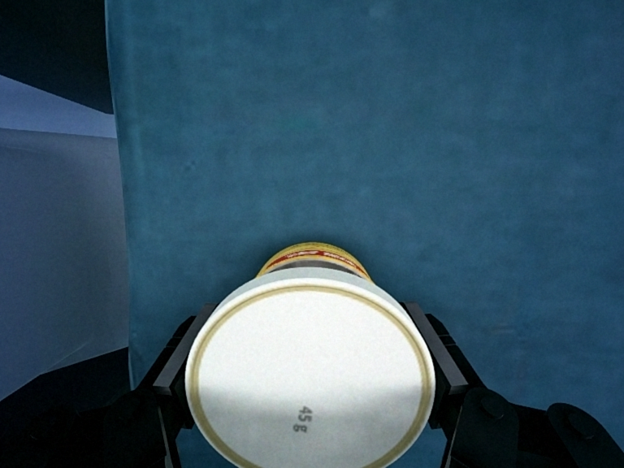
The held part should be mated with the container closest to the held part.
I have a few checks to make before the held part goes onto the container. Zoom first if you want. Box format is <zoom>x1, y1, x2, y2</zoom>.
<zoom>120, 88, 500, 468</zoom>
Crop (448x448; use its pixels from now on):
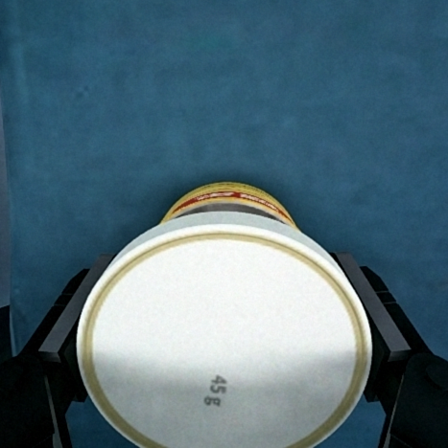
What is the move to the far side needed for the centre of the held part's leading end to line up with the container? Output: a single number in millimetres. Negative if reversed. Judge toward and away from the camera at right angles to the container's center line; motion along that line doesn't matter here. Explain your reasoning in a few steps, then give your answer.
Leading end at (223, 336), container at (226, 291)
Gap along the axis ≈ 30.7 mm
Pushed straight on, it lands at (225, 283)
Its miss has a component of 8.5 px to the near side
Scale that way ≈ 2.48 px/mm
Offset = 8.5 / 2.48 = 3.4 mm
=> 3.4
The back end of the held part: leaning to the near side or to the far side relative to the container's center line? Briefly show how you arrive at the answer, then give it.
If it were straight, the held part would be seen about 36° from end-on
It's seen about 41° from end-on
Its back end leans 41 - 36 = 5° to the far side, so its leading end points to the near side
=> Far side
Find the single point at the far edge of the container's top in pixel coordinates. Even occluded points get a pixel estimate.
(223, 376)
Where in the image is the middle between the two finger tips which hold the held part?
(225, 263)
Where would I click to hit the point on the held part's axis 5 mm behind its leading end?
(223, 350)
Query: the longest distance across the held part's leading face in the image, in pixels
269 px
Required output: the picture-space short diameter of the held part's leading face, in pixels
227 px
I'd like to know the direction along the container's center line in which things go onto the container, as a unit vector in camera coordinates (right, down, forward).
[0.02, -0.16, 0.99]
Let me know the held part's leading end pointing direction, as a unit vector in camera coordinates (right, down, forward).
[0.02, -0.24, 0.97]
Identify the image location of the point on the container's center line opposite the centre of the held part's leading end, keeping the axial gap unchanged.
(224, 347)
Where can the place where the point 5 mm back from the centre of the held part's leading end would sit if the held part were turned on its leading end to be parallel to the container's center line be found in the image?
(223, 348)
